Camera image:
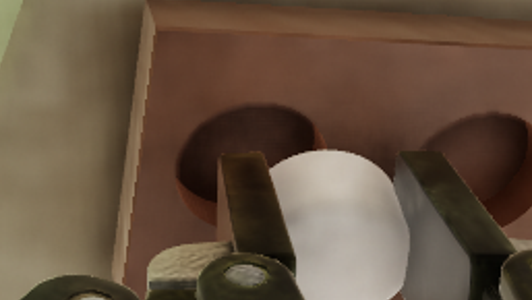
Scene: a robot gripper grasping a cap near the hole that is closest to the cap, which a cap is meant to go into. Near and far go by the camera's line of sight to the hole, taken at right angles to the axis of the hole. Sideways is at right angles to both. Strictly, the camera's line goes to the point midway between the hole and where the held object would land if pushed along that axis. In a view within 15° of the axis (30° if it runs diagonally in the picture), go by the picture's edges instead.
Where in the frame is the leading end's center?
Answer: (322, 209)
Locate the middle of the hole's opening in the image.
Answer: (252, 168)
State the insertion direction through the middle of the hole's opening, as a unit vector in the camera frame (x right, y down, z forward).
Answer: [-0.13, -0.39, 0.91]
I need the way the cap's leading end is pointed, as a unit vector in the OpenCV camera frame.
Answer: [0.01, -0.45, 0.89]
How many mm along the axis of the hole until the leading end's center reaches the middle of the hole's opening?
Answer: 7 mm
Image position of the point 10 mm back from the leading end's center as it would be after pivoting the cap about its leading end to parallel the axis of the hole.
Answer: (340, 244)
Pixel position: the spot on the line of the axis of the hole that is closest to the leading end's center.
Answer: (262, 191)
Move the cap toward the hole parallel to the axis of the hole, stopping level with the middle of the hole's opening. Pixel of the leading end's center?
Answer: (310, 186)
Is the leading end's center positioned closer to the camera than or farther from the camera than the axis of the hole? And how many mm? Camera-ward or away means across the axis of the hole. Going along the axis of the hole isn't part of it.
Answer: farther, 8 mm
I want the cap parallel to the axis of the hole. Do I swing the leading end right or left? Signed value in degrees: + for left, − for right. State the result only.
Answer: 8.2
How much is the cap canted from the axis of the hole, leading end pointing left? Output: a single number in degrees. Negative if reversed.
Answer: -8.2
